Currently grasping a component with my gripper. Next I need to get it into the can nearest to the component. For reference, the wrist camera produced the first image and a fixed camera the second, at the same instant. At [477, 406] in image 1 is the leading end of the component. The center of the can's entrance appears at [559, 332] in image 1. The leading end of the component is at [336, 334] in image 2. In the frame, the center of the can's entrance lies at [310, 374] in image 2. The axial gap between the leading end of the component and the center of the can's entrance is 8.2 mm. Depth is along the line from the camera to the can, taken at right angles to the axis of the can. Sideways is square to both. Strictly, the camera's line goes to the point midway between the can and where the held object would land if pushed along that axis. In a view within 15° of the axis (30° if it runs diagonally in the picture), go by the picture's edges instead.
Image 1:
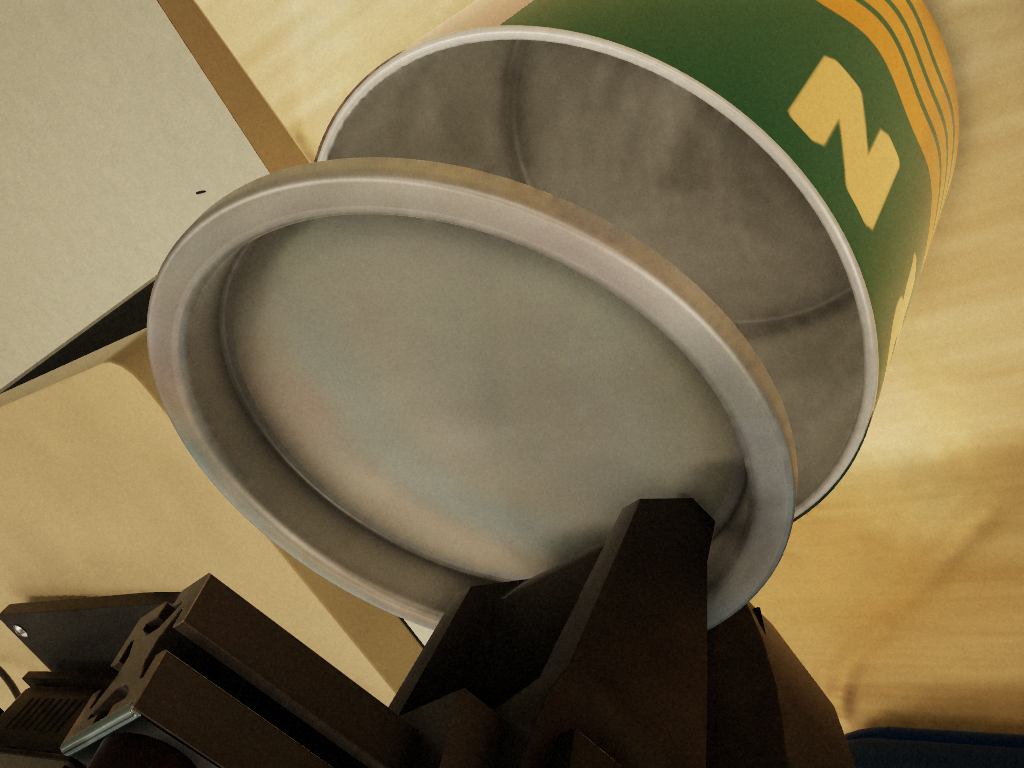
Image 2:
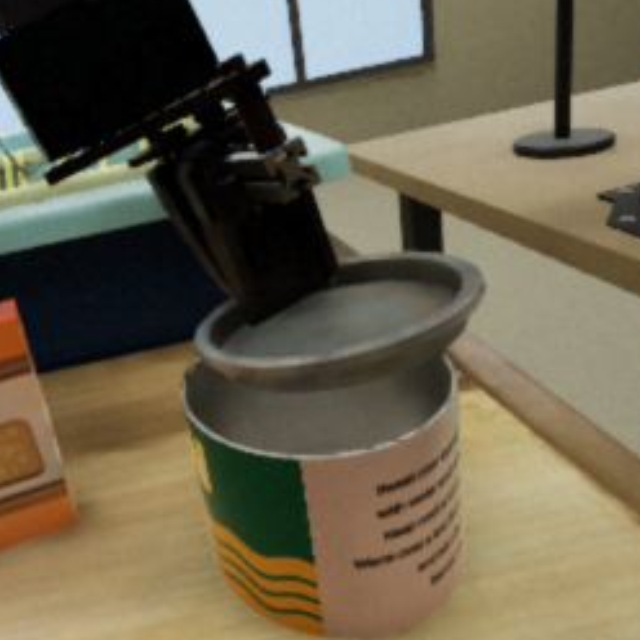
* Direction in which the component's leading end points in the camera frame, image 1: [0.30, -0.67, 0.68]
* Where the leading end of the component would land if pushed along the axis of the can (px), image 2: [339, 363]
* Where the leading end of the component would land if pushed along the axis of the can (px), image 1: [512, 361]
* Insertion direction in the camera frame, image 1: [0.46, -0.59, 0.66]
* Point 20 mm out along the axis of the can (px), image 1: [467, 453]
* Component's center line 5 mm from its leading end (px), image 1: [462, 439]
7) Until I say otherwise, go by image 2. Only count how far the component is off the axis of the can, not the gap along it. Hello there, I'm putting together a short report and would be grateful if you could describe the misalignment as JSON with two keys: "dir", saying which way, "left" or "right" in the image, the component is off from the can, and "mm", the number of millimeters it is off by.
{"dir": "right", "mm": 7.2}
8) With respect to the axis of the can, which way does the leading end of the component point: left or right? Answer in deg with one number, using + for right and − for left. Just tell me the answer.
8
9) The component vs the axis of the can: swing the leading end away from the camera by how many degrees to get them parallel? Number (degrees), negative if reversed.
6
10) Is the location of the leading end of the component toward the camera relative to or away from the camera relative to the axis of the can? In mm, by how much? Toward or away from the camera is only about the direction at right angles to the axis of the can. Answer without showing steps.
Away, 4.1 mm
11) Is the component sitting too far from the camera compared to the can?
Yes
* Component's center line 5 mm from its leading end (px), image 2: [331, 315]
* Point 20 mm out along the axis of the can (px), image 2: [300, 300]
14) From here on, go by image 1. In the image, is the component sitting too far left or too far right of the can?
Left
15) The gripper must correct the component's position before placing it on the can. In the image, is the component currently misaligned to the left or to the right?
To the left
